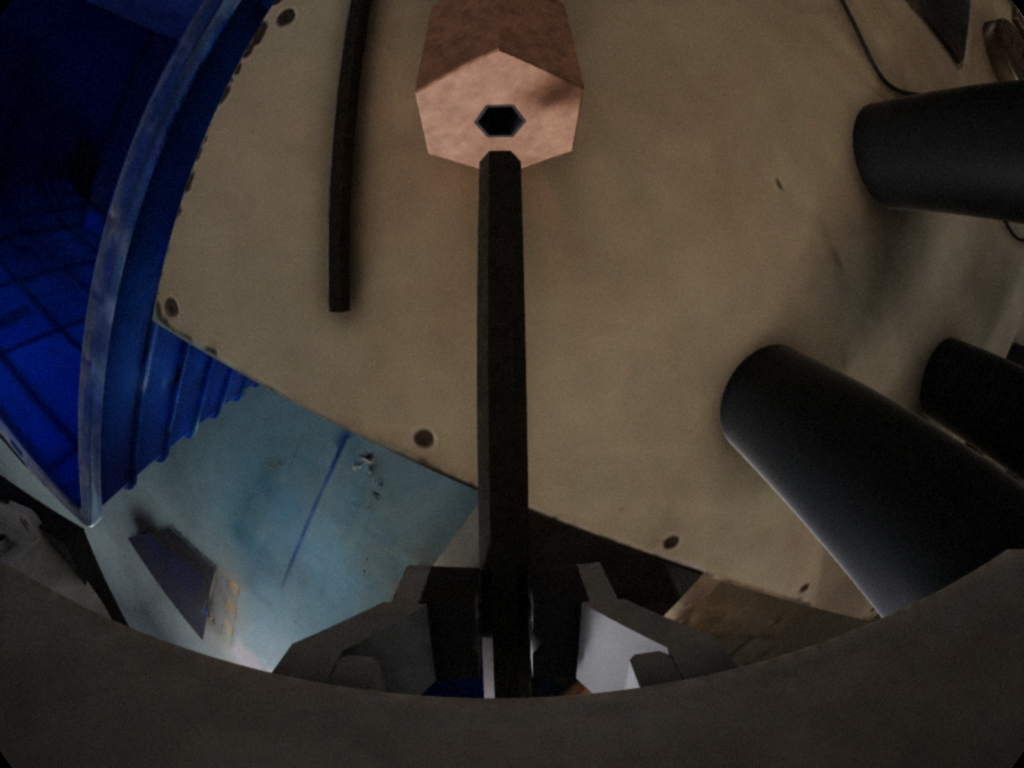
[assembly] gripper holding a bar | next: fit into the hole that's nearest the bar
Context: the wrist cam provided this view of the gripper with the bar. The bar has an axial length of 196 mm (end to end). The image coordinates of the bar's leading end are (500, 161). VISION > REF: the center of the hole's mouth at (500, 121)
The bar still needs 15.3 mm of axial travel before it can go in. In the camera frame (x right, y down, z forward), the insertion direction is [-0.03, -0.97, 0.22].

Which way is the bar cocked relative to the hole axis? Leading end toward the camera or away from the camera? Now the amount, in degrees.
toward, 4.6°
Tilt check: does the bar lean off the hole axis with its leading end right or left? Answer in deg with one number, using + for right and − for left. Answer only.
0.7
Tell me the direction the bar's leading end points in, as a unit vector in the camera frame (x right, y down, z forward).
[-0.01, -0.99, 0.15]
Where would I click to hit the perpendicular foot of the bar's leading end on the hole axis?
(500, 161)
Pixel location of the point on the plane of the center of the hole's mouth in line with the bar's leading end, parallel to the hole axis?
(499, 121)
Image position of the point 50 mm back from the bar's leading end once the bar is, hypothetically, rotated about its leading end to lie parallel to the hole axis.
(504, 352)
